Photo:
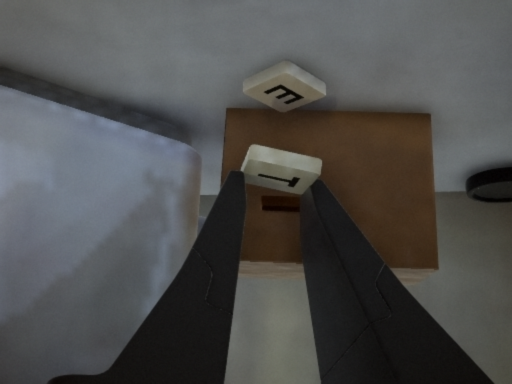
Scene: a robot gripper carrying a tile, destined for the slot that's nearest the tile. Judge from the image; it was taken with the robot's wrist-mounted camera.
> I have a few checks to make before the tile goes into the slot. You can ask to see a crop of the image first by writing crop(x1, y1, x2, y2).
crop(200, 80, 360, 240)
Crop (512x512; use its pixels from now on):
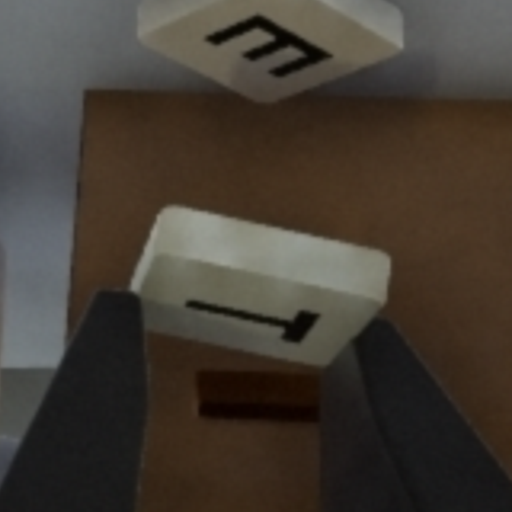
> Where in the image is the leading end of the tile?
(230, 326)
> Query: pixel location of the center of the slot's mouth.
(289, 397)
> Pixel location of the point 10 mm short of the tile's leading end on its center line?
(253, 289)
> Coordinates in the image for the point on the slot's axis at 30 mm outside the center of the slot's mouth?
(295, 296)
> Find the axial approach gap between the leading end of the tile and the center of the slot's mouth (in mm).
24.8 mm
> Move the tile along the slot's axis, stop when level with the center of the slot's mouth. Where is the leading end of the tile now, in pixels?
(234, 405)
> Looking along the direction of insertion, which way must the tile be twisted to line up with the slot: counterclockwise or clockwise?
counterclockwise
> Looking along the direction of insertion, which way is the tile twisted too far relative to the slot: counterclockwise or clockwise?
clockwise
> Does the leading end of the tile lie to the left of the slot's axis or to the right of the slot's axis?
left
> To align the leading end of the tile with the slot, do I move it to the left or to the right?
right
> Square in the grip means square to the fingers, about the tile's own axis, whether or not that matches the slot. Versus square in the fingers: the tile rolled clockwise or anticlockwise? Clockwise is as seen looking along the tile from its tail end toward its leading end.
clockwise
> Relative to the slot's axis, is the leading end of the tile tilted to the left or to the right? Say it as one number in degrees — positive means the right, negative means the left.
-12
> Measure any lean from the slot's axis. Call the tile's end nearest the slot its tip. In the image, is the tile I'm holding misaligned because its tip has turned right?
No
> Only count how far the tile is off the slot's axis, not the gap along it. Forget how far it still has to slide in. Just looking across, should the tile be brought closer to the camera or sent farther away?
farther away
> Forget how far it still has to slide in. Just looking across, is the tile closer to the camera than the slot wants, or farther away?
closer
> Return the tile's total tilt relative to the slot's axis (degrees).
12°
